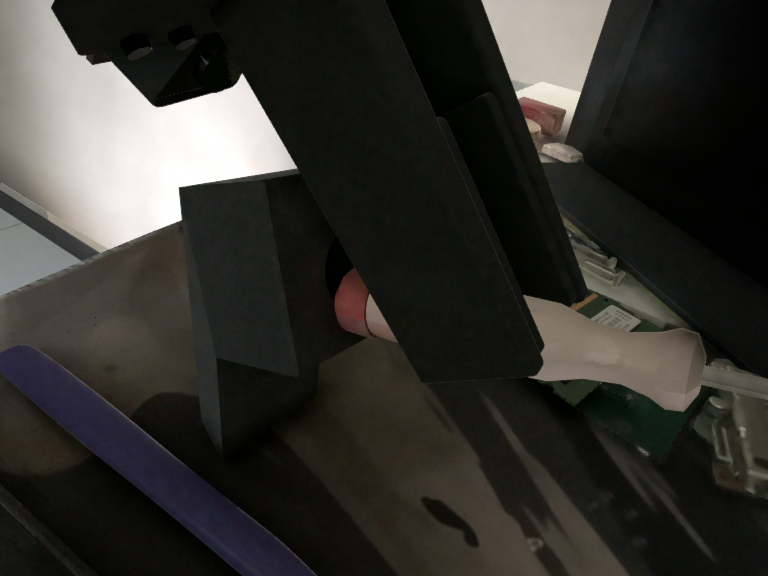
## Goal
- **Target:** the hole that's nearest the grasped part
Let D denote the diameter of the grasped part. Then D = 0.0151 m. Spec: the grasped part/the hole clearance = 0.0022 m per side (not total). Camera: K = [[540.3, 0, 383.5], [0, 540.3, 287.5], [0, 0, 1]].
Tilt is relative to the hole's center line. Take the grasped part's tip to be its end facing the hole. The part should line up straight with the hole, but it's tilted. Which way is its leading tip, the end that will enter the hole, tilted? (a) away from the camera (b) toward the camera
b
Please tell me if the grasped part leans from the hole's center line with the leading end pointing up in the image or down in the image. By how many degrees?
up, 5 degrees
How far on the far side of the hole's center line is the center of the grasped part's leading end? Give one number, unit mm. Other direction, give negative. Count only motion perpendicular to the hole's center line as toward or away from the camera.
-1.3
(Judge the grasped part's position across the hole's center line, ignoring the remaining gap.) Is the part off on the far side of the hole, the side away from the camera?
No
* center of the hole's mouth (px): (355, 269)
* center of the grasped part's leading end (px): (351, 298)
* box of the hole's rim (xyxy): [325, 225, 382, 312]
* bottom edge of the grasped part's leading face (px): (346, 330)
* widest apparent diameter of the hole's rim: 87 px
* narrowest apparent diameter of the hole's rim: 57 px
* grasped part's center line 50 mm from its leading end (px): (579, 348)
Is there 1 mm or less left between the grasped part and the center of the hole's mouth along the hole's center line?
yes
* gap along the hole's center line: 0.7 mm
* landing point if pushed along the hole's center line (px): (349, 297)
